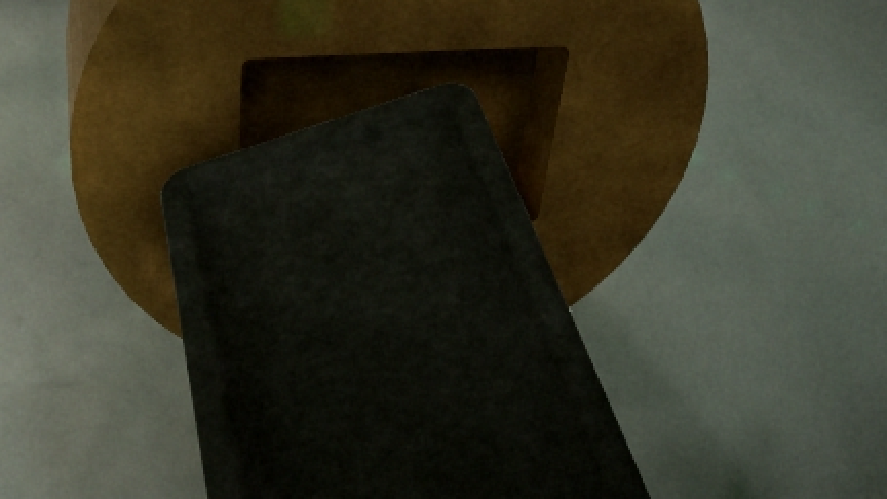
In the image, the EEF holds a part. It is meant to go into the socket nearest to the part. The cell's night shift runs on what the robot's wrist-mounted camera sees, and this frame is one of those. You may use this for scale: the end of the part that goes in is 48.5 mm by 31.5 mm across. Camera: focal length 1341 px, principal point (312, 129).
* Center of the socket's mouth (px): (399, 145)
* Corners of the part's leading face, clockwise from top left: (164, 169), (456, 74), (489, 211), (226, 295)
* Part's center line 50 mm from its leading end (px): (414, 464)
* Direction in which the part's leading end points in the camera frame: [-0.19, -0.67, 0.72]
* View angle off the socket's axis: 37°
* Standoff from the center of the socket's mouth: 6.9 mm
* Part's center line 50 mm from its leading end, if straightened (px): (408, 429)
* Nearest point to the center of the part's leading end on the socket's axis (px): (409, 170)
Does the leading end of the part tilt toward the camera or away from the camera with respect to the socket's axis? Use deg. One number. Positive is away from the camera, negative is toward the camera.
-8
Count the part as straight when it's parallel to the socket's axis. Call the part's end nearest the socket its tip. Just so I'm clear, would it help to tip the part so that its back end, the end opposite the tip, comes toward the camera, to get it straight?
Yes
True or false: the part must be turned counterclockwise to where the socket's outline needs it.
False
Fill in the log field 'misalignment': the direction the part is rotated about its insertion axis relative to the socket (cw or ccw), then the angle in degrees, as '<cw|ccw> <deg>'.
ccw 19
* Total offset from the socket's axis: 11.9 mm
